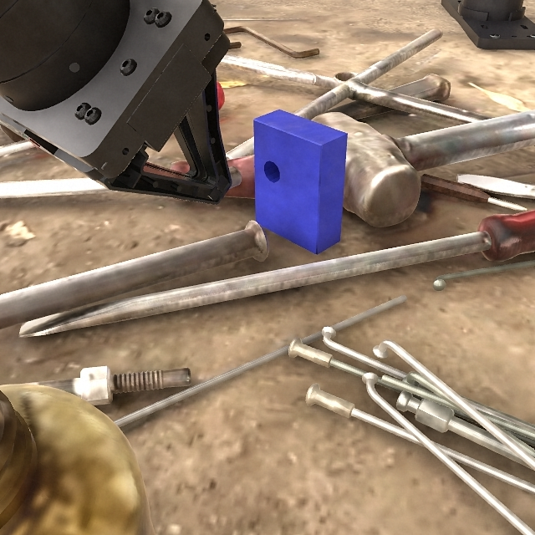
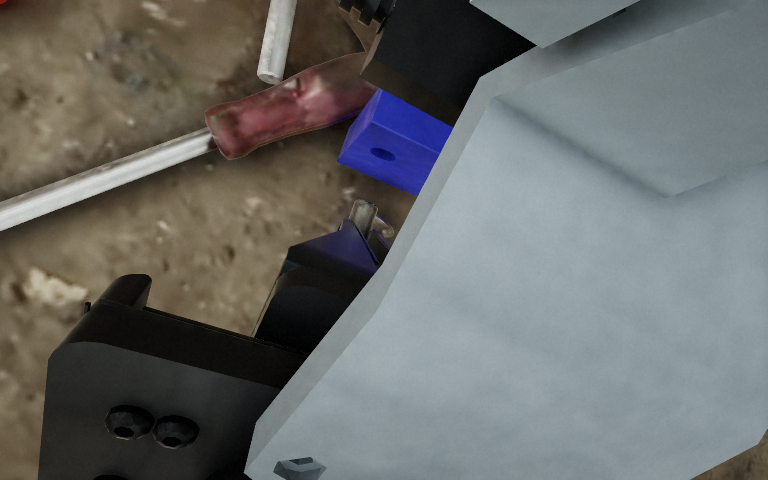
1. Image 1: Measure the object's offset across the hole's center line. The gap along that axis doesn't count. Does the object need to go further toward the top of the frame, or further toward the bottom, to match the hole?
Further toward the bottom
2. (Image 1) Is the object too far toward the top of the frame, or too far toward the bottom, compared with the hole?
Too far toward the top
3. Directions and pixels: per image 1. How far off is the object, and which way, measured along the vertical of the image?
6 mm toward the top
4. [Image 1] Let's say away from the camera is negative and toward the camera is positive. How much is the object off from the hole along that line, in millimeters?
+3 mm
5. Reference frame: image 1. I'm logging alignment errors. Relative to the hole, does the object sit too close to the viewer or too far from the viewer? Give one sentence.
It sits too close to the viewer.
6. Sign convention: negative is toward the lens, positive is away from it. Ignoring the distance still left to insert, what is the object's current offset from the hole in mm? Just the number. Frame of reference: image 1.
-3
